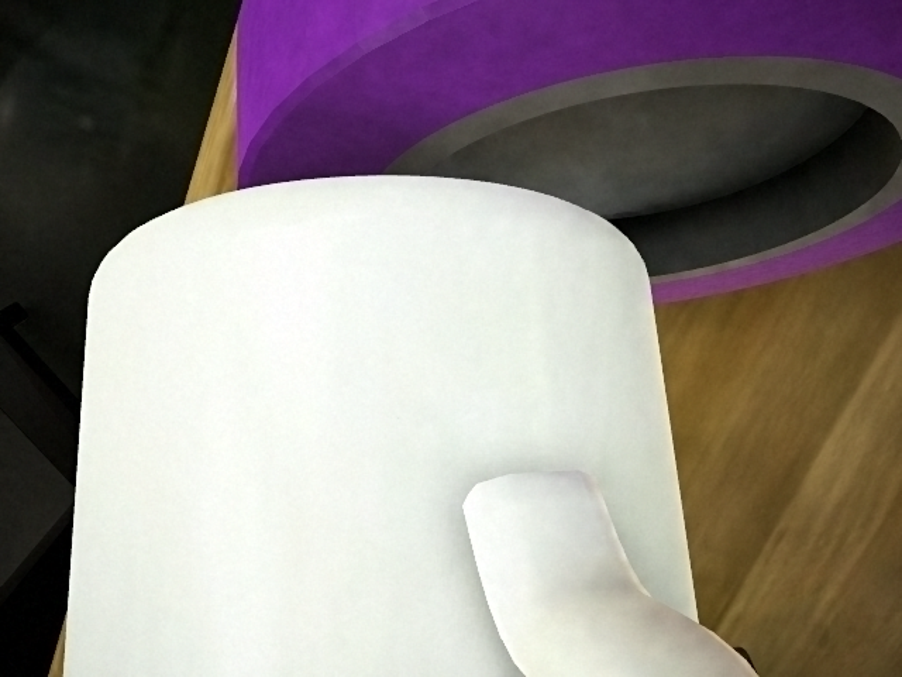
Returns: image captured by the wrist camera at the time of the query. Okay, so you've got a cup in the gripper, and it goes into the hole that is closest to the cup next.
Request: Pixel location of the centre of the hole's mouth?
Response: (637, 212)

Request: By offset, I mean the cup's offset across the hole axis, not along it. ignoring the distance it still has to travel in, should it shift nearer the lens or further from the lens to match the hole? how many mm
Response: further from the lens, 13.1 mm

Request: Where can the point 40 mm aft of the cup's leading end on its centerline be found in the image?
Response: (396, 585)

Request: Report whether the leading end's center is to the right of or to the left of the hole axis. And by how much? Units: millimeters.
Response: left, 35.3 mm

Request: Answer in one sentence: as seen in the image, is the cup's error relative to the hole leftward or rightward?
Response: Its error is leftward.

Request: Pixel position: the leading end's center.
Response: (380, 262)

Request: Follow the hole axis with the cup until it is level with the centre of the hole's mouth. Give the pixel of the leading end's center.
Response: (377, 203)

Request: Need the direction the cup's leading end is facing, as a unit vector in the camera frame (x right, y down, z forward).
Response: [-0.06, -0.98, 0.21]

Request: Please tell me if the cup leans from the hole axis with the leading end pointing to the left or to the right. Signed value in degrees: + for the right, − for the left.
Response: 0

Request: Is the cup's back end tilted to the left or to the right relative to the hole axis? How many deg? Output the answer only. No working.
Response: 0°

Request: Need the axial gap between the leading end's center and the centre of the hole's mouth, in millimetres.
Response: 8.2 mm

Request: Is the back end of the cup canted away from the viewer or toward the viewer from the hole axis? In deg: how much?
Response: away, 1°

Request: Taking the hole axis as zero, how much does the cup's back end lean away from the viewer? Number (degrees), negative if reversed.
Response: 1

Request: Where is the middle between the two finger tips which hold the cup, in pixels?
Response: (398, 666)
